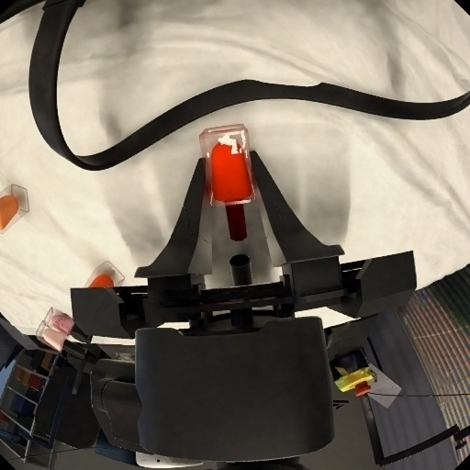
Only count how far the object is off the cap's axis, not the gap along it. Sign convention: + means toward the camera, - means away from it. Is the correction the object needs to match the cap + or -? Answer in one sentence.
The correction is -.

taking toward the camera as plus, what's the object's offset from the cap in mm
+2 mm

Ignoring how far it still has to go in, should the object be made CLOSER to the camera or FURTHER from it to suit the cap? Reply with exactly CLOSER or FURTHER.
FURTHER

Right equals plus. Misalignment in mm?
2 mm

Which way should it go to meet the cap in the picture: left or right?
Left

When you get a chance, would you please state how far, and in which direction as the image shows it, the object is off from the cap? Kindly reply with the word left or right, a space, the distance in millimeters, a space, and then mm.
right 2 mm
